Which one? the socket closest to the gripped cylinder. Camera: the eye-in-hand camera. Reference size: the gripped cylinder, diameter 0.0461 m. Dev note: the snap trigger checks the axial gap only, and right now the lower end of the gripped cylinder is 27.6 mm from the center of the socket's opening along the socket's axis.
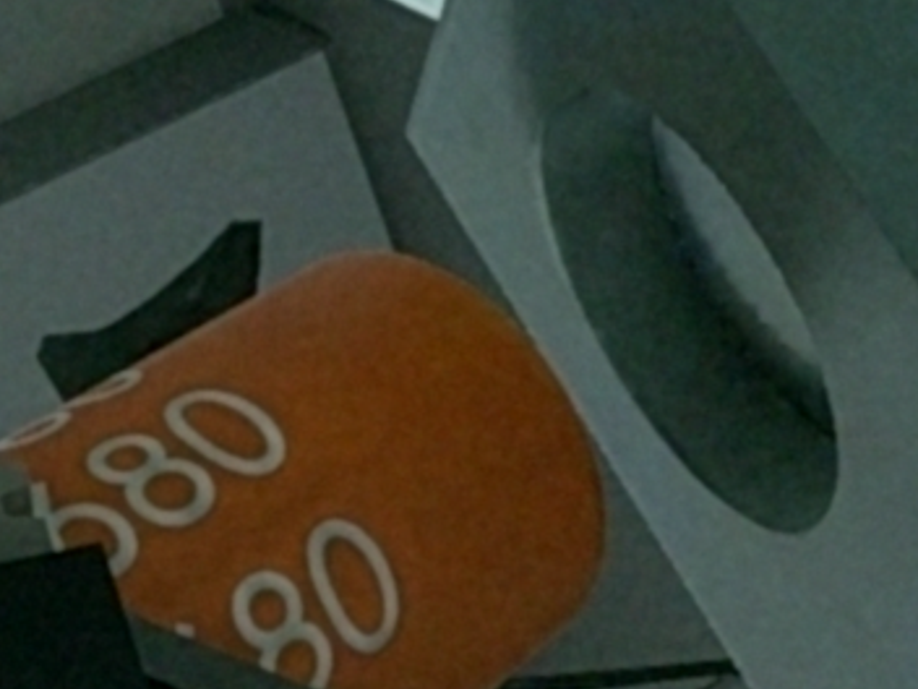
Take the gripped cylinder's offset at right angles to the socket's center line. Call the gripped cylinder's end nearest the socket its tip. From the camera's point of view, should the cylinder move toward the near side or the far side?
Toward the near side.

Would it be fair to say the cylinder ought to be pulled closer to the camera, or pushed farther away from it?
pulled

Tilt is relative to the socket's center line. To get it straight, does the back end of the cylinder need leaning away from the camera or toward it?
Away from the camera
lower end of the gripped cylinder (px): [428, 450]
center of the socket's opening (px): [677, 313]
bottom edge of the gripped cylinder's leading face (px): [546, 635]
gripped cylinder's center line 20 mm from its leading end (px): [300, 541]
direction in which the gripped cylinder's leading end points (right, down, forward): [0.65, -0.40, 0.64]
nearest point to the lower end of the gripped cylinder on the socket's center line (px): [450, 438]
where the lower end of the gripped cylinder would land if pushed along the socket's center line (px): [644, 331]
